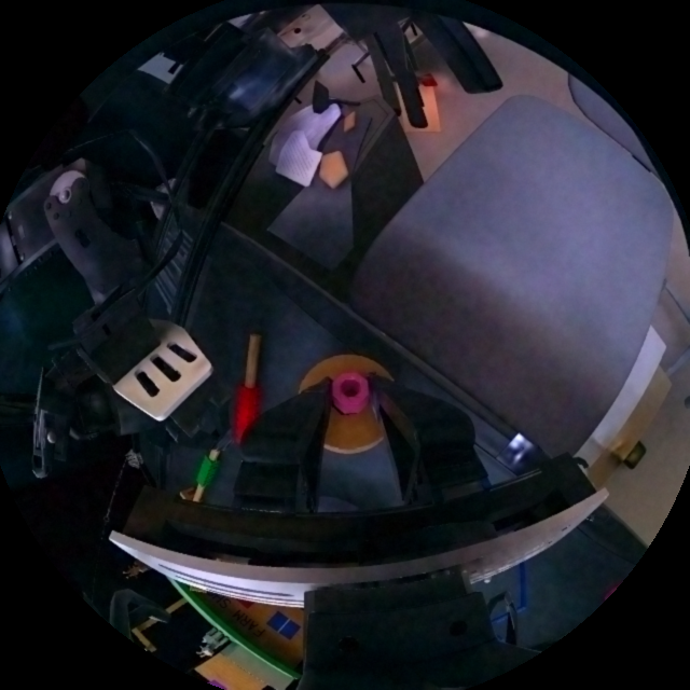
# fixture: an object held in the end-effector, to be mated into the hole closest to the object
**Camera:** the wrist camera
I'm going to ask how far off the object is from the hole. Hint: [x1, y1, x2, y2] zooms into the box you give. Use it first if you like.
[300, 360, 410, 470]
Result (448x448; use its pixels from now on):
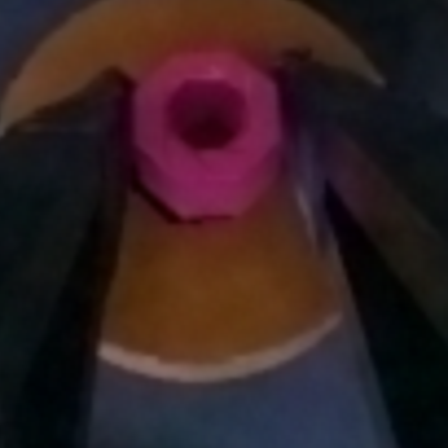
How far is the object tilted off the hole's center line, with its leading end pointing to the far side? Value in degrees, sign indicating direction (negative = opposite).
-5
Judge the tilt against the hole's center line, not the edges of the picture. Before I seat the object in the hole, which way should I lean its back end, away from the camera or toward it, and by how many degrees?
Toward the camera, by 5 degrees.
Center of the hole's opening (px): (196, 156)
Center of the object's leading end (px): (208, 155)
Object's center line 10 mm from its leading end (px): (207, 123)
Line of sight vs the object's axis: 26°
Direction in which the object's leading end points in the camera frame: [0.03, 0.62, 0.79]
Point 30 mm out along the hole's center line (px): (192, 71)
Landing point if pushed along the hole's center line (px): (208, 162)
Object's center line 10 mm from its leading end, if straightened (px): (207, 129)
